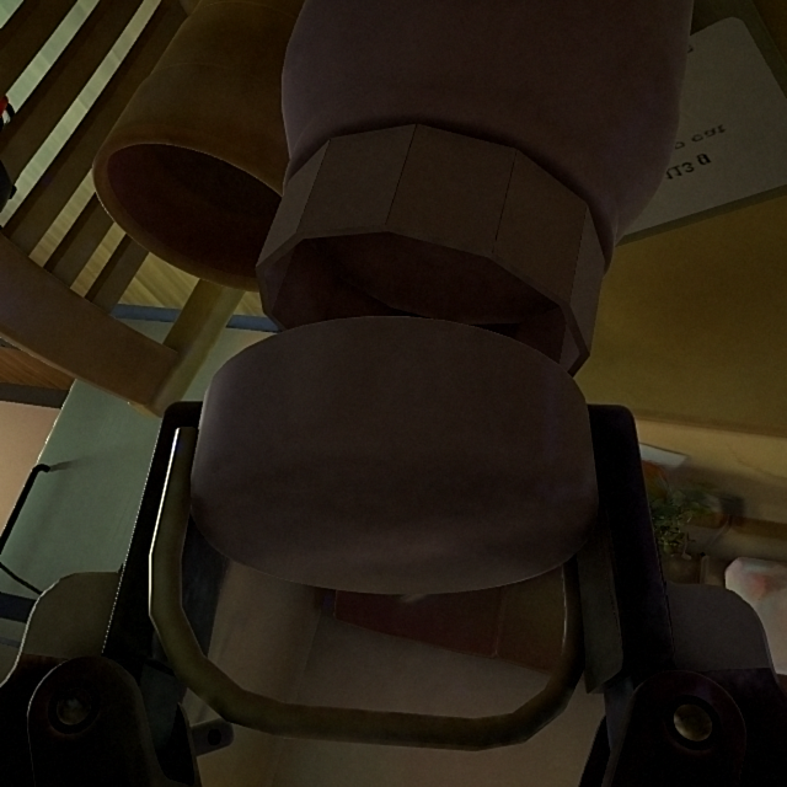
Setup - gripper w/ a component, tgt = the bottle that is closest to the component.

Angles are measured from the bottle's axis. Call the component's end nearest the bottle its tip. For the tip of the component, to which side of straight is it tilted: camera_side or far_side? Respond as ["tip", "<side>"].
["tip", "far_side"]
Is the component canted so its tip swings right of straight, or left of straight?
Left
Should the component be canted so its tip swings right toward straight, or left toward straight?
Right
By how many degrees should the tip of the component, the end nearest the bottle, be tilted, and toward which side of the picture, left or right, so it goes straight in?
12° to the right
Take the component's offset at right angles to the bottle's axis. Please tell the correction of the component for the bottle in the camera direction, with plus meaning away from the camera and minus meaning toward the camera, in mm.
-6.7 mm
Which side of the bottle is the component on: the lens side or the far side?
the far side
